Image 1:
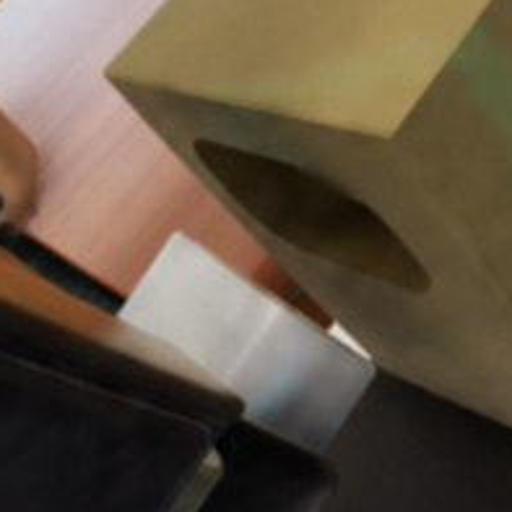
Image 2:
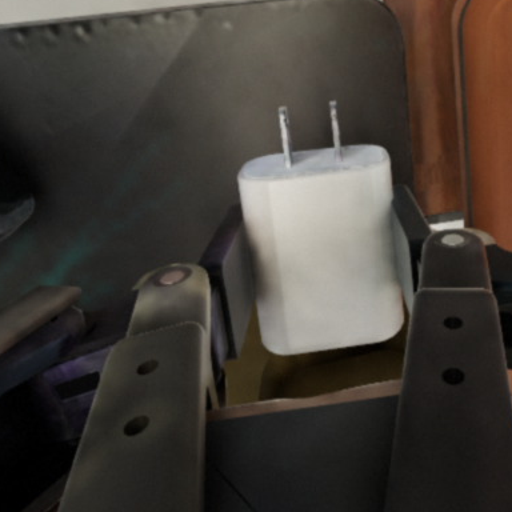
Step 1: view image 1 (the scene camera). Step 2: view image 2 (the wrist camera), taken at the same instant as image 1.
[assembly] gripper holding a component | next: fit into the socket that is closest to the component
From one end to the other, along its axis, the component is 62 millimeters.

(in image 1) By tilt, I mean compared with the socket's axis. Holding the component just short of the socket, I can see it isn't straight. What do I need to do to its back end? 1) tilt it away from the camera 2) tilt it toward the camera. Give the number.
2
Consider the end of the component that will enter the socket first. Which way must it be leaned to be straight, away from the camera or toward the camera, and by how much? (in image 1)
Away from the camera, 11°
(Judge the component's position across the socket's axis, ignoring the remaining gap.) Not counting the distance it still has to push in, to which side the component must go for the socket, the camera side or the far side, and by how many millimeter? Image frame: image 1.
To the camera side, 5.0 mm.
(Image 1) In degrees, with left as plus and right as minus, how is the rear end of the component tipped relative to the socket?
-3°
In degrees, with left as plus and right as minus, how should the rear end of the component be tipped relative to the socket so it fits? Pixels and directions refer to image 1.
+3°
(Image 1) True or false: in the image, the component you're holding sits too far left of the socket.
False
